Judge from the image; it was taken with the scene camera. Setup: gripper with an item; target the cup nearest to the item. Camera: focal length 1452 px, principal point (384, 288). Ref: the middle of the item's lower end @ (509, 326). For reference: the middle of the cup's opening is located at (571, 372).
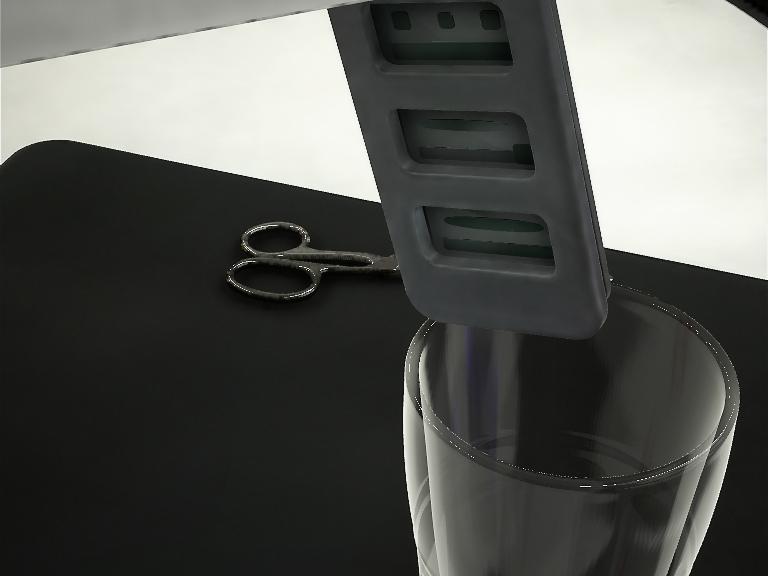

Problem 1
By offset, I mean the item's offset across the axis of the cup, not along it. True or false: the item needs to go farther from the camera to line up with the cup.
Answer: True

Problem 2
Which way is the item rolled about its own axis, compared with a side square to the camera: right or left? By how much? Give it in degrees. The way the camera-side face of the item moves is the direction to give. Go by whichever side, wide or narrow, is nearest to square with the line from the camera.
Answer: 34° left

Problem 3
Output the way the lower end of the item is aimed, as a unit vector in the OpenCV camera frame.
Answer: [0.24, 0.82, 0.51]

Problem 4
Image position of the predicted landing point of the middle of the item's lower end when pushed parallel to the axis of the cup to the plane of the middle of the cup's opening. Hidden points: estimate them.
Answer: (506, 376)

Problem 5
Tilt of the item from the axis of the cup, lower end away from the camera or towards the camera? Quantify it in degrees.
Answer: 2° towards

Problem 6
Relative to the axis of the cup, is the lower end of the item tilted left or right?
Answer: right

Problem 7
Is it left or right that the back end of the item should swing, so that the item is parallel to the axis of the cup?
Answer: right

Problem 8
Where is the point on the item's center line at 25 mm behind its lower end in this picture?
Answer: (487, 233)

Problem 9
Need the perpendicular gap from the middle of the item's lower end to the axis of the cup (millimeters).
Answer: 15.5
